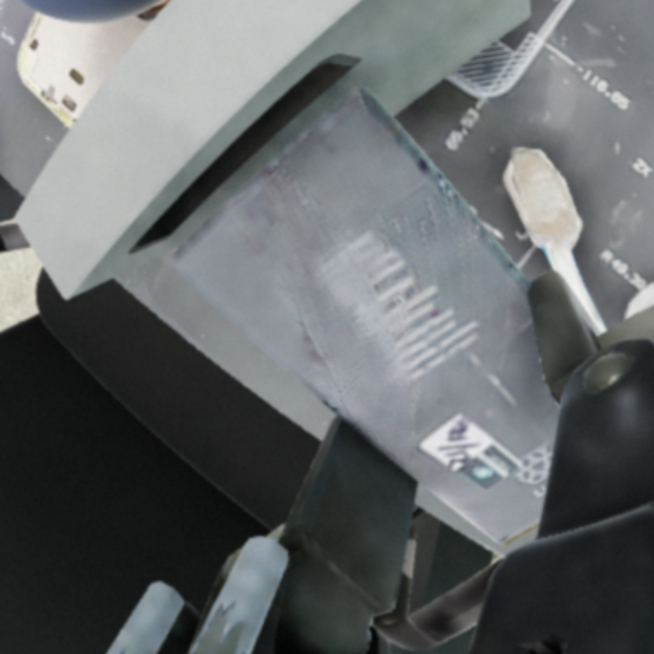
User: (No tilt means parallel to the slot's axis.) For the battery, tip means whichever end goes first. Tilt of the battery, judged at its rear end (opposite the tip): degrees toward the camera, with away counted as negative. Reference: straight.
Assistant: -12°

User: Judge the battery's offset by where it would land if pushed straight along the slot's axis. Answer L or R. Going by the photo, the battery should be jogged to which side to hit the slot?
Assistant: L

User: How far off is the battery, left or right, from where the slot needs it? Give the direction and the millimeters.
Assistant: 2 mm right

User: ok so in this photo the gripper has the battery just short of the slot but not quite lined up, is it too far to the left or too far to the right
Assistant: too far to the right

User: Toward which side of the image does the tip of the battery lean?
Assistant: Left
